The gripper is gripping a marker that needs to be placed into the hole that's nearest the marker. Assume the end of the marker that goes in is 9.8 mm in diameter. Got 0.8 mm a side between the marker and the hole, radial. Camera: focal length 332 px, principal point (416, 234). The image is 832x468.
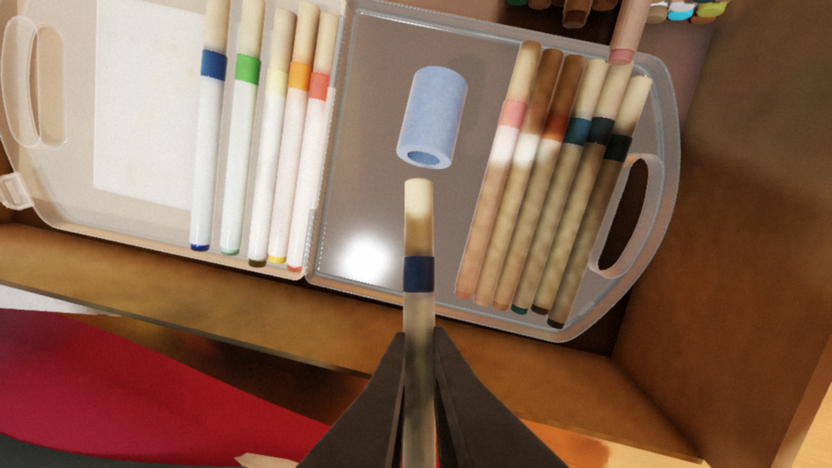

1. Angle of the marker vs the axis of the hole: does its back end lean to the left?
No

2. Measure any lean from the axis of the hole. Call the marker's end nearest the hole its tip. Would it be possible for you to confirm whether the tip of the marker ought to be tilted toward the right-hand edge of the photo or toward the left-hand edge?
It ought to be tilted toward the right-hand edge.

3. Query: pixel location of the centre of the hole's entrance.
(423, 158)

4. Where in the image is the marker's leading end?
(418, 180)

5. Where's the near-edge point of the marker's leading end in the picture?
(419, 177)

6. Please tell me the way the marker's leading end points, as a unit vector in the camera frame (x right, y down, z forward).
[0.00, -1.00, 0.10]

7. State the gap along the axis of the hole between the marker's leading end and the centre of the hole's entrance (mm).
7.3

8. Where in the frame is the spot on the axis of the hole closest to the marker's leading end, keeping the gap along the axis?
(418, 178)

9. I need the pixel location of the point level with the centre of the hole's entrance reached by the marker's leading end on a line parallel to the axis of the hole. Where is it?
(423, 161)

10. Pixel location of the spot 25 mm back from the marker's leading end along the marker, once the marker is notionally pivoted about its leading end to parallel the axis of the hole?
(402, 250)
